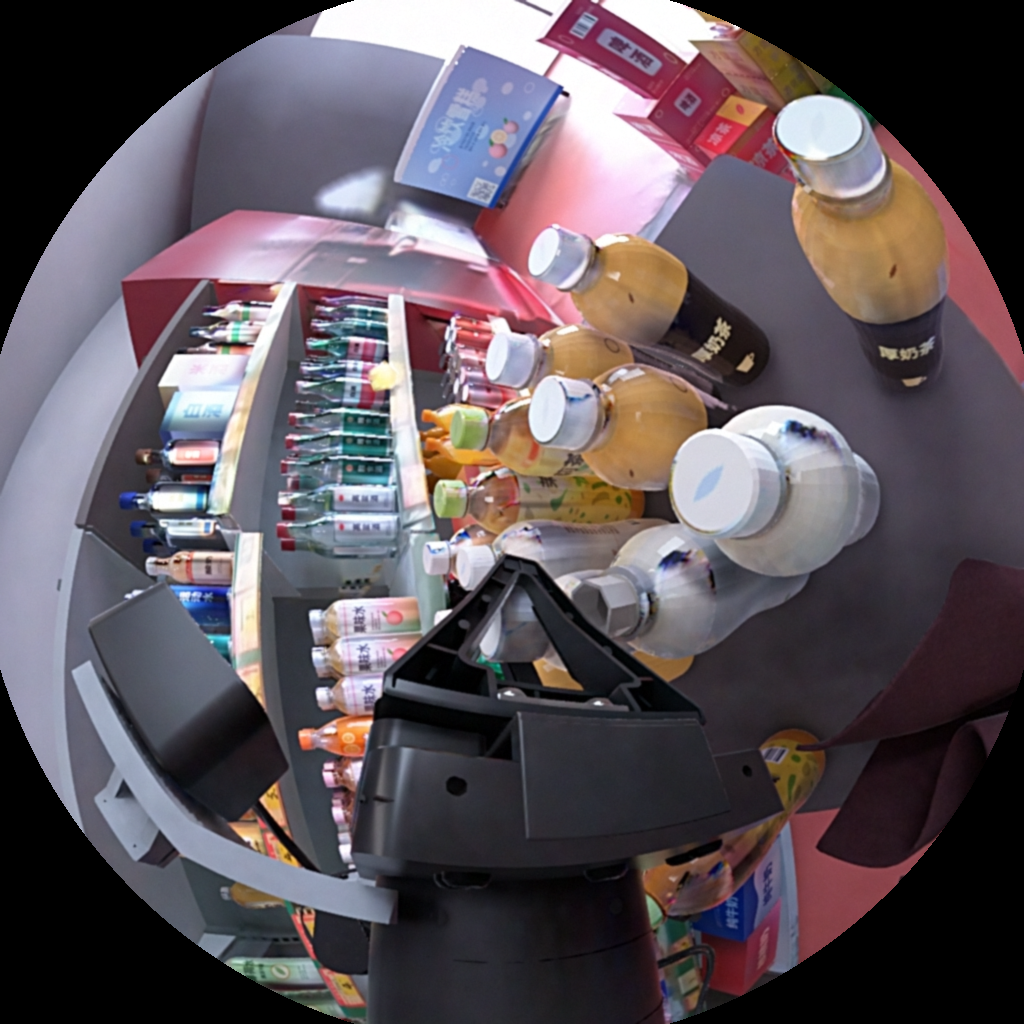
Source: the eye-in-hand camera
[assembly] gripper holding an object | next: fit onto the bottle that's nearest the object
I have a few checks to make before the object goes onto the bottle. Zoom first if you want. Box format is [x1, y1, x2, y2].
[490, 540, 650, 700]
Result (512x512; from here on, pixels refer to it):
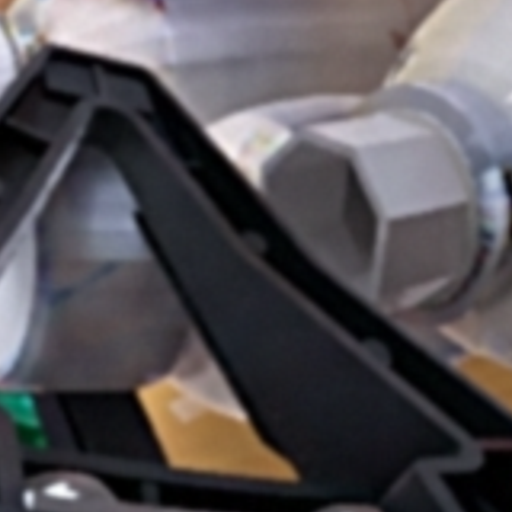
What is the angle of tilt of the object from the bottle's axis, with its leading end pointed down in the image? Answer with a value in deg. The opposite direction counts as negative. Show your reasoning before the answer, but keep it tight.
Leading end at [142, 255]
10 mm back along its center line: [61, 255]
If it were straight, that would be at [66, 267]
The difference has a component of 13.3 px up in the image
At about 8.85 px/mm, that's 13.3 / 8.85 = 1.5 mm
Its rear end leans asin(1.5 / 10) = 9° that way, so its leading end points down in the image
=> 9
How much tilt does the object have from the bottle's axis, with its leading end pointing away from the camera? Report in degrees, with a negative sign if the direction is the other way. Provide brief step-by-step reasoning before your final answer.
Leading end at [142, 255]
10 mm back along its center line: [61, 255]
If it were straight, that would be at [66, 267]
The difference has a component of 4.5 px away from the camera
At about 4.24 px/mm, that's 4.5 / 4.24 = 1.1 mm
Its rear end leans asin(1.1 / 10) = 6° that way, so its leading end points toward the camera
=> -6
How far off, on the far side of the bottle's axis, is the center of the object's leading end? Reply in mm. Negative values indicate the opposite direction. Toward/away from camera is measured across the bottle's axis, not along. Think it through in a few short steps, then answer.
Leading end at [142, 255], bottle at [316, 226]
Gap along the axis ≈ 23.2 mm
Pushed straight on, it lands at [296, 228]
Its miss has a component of 20.1 px away from the camera
Scale that way ≈ 5.12 px/mm
Offset = 20.1 / 5.12 = 3.9 mm
=> 3.9
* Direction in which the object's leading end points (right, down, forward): [0.93, 0.12, 0.36]
